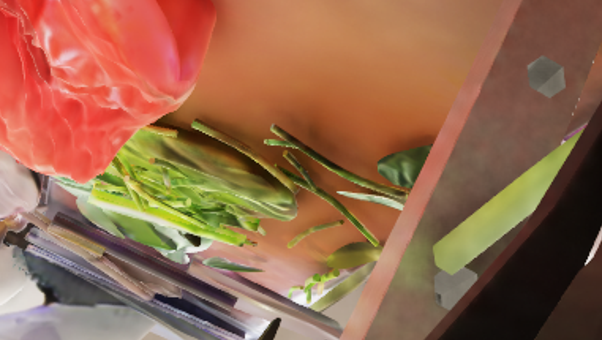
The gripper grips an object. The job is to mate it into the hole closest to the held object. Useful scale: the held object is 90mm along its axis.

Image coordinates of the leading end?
(448, 256)
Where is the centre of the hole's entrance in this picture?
(456, 288)
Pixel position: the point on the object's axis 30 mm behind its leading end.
(532, 193)
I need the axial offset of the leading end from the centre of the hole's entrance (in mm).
6.6 mm
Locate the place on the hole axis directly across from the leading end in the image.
(466, 282)
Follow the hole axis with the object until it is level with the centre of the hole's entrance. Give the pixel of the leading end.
(438, 262)
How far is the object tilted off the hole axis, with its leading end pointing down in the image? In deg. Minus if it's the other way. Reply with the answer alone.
11.9
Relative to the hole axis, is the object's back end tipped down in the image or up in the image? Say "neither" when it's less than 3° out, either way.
Up
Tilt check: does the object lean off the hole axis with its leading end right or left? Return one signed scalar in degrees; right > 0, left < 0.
-13.7
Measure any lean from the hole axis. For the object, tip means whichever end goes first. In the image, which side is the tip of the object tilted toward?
Left
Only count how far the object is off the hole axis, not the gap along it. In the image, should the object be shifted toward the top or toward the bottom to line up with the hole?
Toward the bottom
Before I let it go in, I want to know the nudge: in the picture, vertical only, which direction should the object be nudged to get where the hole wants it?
Down
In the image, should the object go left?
No
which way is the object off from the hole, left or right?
left
